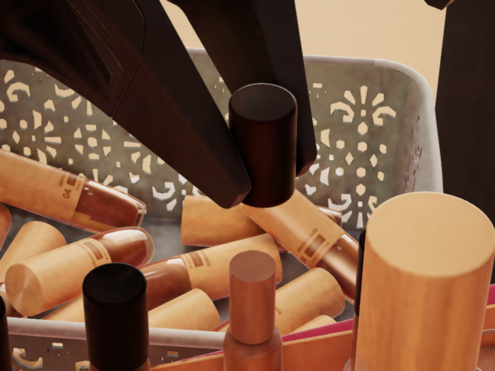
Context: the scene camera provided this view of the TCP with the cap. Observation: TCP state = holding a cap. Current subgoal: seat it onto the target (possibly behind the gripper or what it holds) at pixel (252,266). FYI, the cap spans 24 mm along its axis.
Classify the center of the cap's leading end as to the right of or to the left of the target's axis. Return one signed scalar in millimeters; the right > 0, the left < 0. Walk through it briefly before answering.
Lower end at (262, 187), target at (252, 266)
Gap along the axis ≈ 22.4 mm
Pushed straight on, it lands at (260, 261)
Its miss has a component of 8.1 px to the right
Scale that way ≈ 4.29 px/mm
Offset = 8.1 / 4.29 = 1.9 mm
Answer: 1.9

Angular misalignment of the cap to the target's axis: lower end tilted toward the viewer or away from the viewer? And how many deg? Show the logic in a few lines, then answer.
If it were straight, the cap would be seen about 50° from end-on
It's seen about 50° from end-on
Its tail end leans 50 - 50 = 0°
Answer: 0 degrees

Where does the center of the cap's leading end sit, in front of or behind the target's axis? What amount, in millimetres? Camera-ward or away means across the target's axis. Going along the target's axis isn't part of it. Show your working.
Lower end at (262, 187), target at (252, 266)
Gap along the axis ≈ 22.4 mm
Pushed straight on, it lands at (260, 261)
Its miss has a component of 4.6 px away from the viewer
Scale that way ≈ 2.91 px/mm
Offset = 4.6 / 2.91 = 1.6 mm
Answer: 1.6 mm behind

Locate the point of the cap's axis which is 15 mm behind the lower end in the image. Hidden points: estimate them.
(263, 135)

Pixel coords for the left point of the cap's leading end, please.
(229, 187)

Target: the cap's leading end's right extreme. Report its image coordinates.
(295, 188)

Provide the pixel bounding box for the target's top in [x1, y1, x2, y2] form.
[229, 250, 276, 282]

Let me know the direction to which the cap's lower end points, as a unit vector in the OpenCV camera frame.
[-0.01, 0.77, 0.64]

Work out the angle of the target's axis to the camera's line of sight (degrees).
47

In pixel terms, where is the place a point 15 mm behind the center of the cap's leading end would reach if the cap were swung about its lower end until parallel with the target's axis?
(263, 134)
